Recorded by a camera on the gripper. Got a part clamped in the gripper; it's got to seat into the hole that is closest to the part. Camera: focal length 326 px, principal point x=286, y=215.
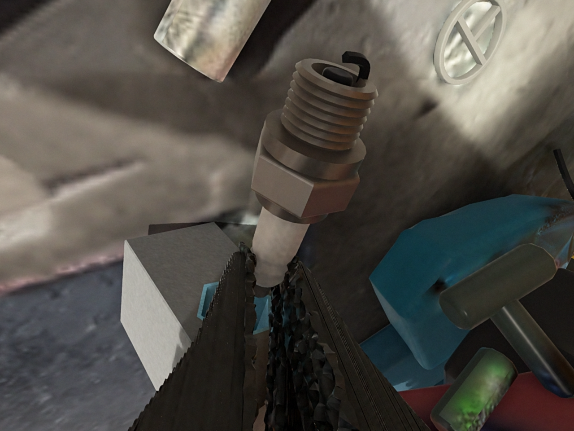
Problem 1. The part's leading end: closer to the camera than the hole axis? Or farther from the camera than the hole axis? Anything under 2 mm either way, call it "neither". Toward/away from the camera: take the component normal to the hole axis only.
Closer
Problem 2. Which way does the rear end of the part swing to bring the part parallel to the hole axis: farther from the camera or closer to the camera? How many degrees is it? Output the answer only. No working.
Farther, 9°
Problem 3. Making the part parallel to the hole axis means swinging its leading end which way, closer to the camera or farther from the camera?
Closer
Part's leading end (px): x=258, y=289
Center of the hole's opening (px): x=236, y=305
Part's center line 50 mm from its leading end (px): x=323, y=115
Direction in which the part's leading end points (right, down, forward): [-0.28, 0.73, 0.62]
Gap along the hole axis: 24 mm
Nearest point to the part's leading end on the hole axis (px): x=253, y=252
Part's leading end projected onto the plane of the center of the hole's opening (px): x=239, y=345
